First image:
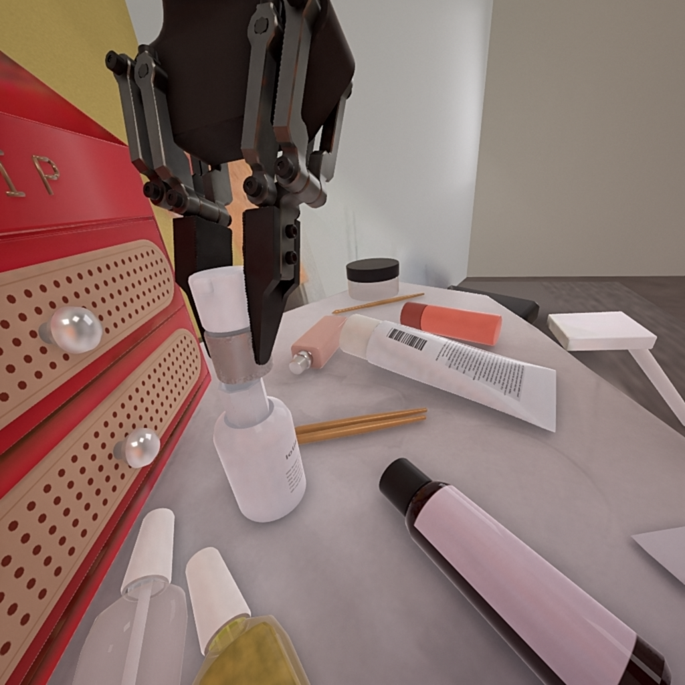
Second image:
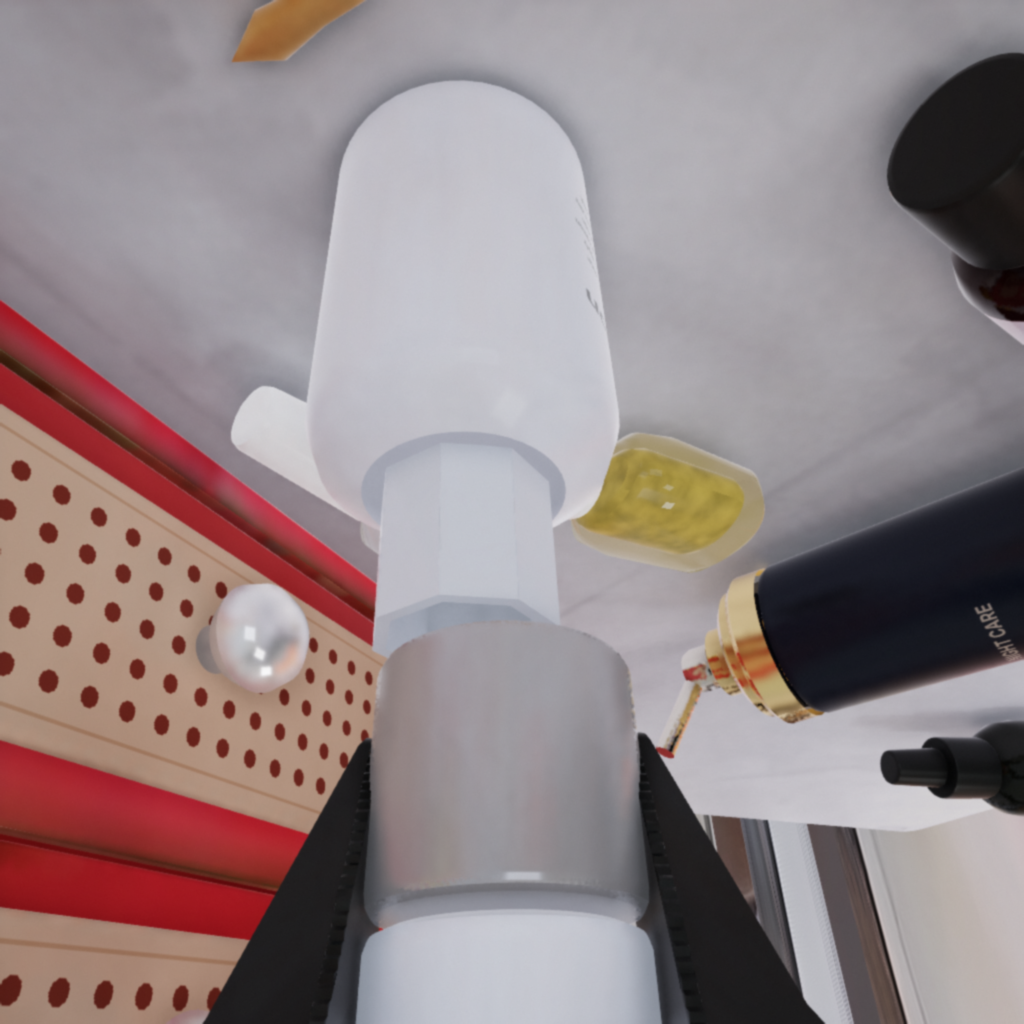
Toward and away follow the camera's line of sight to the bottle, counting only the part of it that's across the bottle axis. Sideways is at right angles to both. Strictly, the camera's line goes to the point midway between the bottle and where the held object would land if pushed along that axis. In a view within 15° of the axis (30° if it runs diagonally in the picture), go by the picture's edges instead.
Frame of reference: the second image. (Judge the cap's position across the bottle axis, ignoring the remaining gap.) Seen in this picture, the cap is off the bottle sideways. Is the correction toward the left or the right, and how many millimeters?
Toward the left, 4.0 mm
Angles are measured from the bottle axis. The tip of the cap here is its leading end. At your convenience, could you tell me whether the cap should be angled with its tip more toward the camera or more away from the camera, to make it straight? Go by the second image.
Toward
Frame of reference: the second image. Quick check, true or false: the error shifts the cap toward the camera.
True
